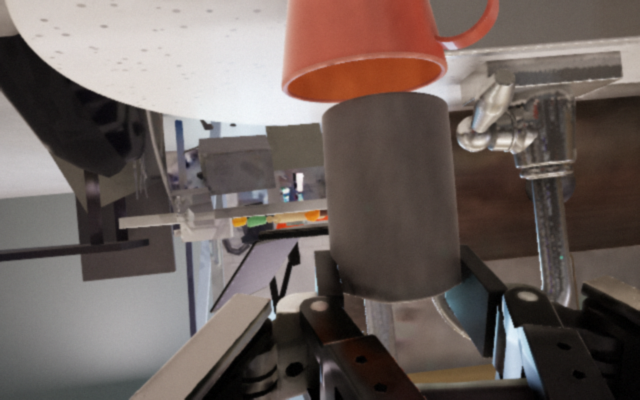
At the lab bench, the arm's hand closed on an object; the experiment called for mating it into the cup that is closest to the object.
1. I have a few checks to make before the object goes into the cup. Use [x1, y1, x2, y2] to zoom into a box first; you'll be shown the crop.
[260, 0, 640, 380]
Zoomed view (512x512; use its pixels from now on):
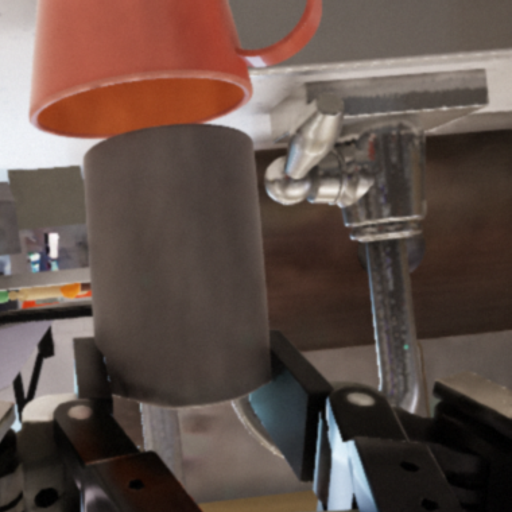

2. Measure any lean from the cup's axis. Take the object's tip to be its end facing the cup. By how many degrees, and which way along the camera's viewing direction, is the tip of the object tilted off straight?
6° away from the camera

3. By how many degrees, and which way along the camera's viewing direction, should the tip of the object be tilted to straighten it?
6° toward the camera

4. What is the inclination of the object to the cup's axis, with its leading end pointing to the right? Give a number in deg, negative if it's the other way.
1

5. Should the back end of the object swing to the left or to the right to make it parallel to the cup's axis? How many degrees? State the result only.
Right, 1°

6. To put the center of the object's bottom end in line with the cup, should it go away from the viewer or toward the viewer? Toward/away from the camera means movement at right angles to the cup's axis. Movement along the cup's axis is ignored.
Away

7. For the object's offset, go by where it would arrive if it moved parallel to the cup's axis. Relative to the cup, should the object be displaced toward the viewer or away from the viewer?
Away from the viewer

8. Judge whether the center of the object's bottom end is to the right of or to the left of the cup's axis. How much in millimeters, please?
Right, 6 mm

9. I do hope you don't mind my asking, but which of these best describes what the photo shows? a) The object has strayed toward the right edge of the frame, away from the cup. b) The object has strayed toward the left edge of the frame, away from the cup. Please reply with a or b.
a

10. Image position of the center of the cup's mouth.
(139, 112)

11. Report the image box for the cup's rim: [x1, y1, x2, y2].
[38, 78, 243, 137]

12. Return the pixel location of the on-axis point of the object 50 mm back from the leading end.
(181, 348)

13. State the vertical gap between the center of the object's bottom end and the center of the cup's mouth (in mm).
12 mm

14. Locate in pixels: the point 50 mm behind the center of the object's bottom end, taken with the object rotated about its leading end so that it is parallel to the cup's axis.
(185, 346)

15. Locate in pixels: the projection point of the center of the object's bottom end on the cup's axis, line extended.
(143, 157)
